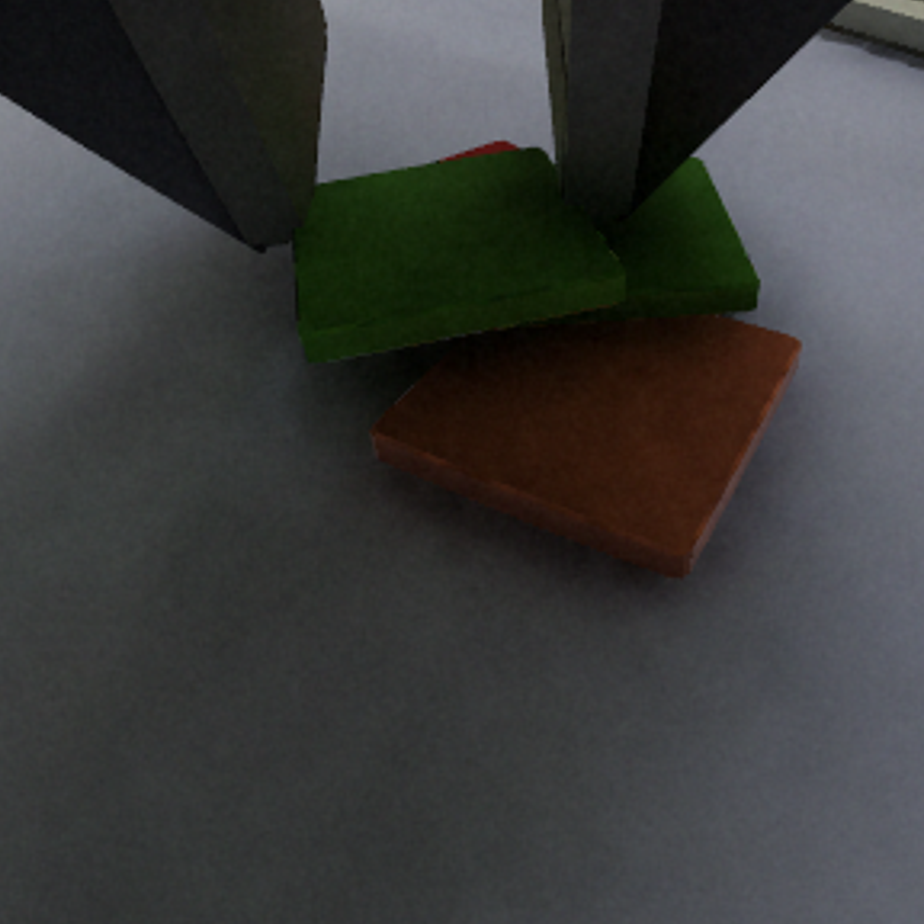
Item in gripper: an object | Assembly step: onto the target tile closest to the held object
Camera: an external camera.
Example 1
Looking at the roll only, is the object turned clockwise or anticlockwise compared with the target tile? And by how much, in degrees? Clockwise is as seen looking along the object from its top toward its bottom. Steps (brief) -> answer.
Across its bottom, its midline runs from (299, 280) to (580, 228)
Matched to the target tile, that would run from (301, 264) to (586, 243)
So it's rolled about 12° anticlockwise
Final answer: 12° anticlockwise
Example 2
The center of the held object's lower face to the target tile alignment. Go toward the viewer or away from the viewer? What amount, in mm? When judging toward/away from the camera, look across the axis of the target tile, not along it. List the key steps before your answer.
Bottom at (441, 253), target tile at (595, 217)
Gap along the axis ≈ 0.3 mm
Pushed straight on, it lands at (442, 256)
Its miss has a component of 28.4 px toward the viewer
Scale that way ≈ 5.47 px/mm
Offset = 28.4 / 5.47 = 5.2 mm
Final answer: 5.2 mm away
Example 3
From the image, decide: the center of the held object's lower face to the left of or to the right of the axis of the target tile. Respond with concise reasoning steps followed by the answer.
Bottom at (441, 253), target tile at (595, 217)
Gap along the axis ≈ 0.3 mm
Pushed straight on, it lands at (442, 256)
Its miss has a component of 155.9 px to the left
Scale that way ≈ 10.98 px/mm
Offset = 155.9 / 10.98 = 14.2 mm
Final answer: Left
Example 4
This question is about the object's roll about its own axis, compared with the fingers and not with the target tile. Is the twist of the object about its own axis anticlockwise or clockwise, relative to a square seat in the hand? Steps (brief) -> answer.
Across its bottom, its midline runs from (299, 280) to (580, 228)
Square in the fingers, that would run from (301, 265) to (586, 242)
So it's rolled about 12° anticlockwise
Final answer: Anticlockwise
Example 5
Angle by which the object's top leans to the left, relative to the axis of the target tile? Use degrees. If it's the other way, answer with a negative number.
0
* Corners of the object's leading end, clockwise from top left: (296, 214), (543, 170), (628, 304), (305, 369)
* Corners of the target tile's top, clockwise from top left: (462, 167), (702, 154), (765, 284), (452, 304)
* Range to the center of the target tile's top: 8.2 cm
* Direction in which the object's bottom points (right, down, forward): [0.02, 0.82, 0.58]
